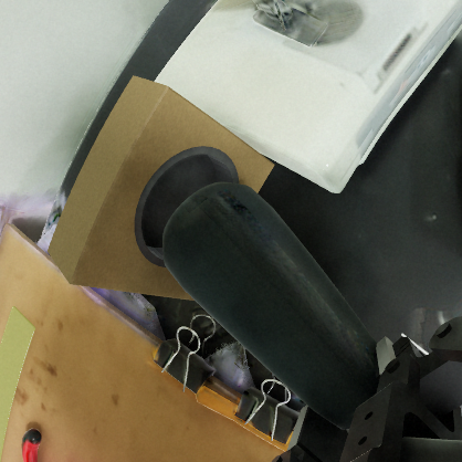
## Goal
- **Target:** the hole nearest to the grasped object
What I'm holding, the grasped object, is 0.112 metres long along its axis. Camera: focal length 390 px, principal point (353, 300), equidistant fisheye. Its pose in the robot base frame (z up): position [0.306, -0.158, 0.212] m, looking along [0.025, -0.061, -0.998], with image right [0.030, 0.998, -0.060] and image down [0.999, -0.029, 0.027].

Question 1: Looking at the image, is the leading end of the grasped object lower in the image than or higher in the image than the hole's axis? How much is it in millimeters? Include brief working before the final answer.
Leading end at (198, 216), hole at (190, 209)
Gap along the axis ≈ 6.9 mm
Pushed straight in, it lands at (189, 210)
Its miss has a component of 0.8 px down in the image
Scale that way ≈ 2.2 px/mm
Offset = 0.8 / 2.2 = 0.4 mm
=> lower, 0.4 mm

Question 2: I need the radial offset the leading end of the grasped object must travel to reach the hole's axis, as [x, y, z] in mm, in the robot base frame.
[-0.3, 0.2, -0.1]

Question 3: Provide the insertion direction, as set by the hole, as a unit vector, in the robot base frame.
[-0.53, -0.80, -0.28]

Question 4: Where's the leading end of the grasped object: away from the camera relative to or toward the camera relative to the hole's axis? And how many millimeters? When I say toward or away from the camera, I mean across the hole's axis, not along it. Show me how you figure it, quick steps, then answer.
Leading end at (198, 216), hole at (190, 209)
Gap along the axis ≈ 6.9 mm
Pushed straight in, it lands at (189, 210)
Its miss has a component of 0.1 px toward the camera
Scale that way ≈ 1.52 px/mm
Offset = 0.1 / 1.52 = 0.1 mm
=> toward, 0.1 mm

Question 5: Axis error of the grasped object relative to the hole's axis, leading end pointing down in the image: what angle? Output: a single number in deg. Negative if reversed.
-13

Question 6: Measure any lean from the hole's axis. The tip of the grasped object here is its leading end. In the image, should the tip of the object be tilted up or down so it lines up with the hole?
down

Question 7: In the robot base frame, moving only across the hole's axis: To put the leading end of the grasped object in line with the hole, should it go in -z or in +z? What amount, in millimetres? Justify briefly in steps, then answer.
Move down in the image ≈ -0.4 mm, along [0.81, -0.57, 0.10]
Move away from the camera ≈ 0.1 mm, along [0.24, 0.18, -0.95]
z: -0.4 × 0.1 + 0.1 × -0.95 = -0.1 mm
=> -z, 0.1 mm

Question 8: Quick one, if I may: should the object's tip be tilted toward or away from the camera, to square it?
Away

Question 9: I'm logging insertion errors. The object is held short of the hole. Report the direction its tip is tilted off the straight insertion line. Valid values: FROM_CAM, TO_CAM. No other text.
TO_CAM
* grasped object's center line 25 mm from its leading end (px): (232, 254)
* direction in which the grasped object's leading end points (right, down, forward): [-0.69, -0.72, 0.05]
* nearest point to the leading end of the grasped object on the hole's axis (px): (199, 215)
